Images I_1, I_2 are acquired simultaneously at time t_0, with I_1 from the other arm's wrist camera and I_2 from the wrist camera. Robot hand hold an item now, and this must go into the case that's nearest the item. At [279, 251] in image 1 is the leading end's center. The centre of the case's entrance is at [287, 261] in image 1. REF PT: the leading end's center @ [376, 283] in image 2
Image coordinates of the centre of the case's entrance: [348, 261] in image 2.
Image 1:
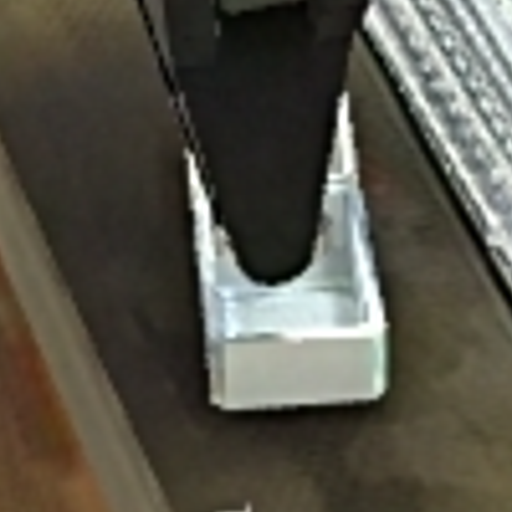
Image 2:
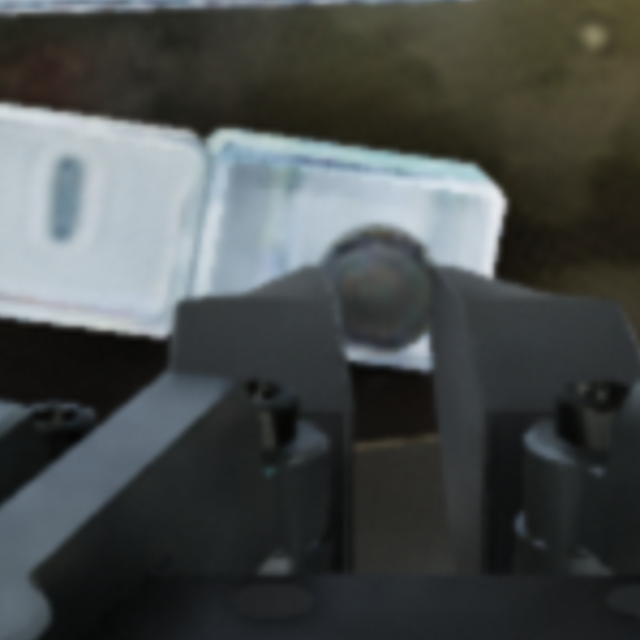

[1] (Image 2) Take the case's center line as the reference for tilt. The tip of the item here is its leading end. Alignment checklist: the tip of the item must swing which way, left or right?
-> left
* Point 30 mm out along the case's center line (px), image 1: [281, 17]
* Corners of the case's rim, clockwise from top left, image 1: [206, 199], [349, 190], [372, 326], [221, 336]
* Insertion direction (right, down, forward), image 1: [0.00, 0.86, 0.50]
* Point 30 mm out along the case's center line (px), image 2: [415, 350]
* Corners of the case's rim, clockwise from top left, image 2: [230, 158], [492, 196], [463, 361], [201, 327]
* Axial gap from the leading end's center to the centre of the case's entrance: 2.9 mm
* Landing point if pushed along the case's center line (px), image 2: [370, 275]
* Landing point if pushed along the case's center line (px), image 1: [279, 274]
